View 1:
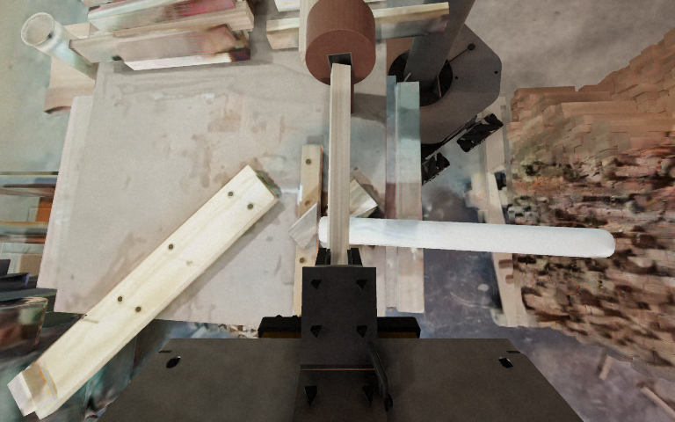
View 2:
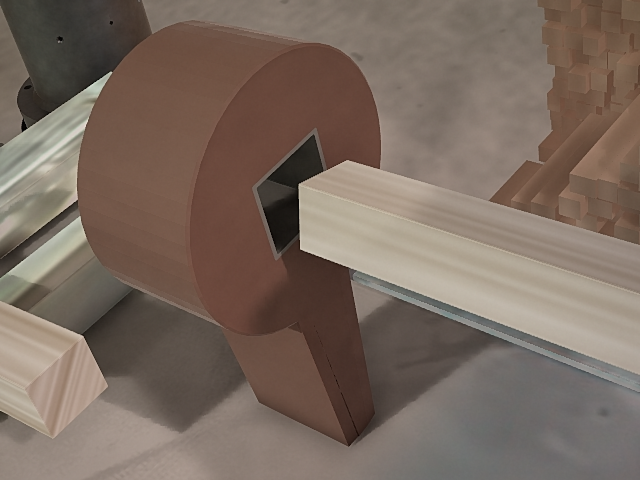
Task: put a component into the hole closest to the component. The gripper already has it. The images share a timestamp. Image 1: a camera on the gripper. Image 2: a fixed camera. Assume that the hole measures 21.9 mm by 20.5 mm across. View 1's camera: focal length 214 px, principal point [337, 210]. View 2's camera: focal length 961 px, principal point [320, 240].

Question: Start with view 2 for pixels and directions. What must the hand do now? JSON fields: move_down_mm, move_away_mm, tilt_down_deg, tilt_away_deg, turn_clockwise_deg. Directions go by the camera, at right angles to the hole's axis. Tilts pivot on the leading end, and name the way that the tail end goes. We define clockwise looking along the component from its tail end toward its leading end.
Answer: {"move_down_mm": -0.2, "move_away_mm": -0.3, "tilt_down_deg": 0, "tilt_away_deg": 0, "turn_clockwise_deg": -18}
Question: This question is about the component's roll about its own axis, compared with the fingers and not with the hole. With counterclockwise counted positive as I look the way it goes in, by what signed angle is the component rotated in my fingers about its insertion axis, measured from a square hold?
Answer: -10°
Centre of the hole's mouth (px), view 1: [340, 62]
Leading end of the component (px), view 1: [340, 70]
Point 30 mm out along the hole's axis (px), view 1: [340, 89]
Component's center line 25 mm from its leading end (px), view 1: [340, 93]
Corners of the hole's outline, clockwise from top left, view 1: [327, 55], [350, 53], [351, 69], [331, 71]
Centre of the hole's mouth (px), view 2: [295, 194]
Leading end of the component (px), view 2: [323, 204]
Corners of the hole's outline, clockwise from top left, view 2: [256, 188], [314, 133], [331, 199], [277, 254]
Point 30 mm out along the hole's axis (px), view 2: [400, 227]
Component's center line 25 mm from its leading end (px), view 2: [413, 233]
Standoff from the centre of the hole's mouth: 0.008 m
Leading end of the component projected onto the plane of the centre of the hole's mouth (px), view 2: [296, 195]
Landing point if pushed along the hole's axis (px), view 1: [340, 63]
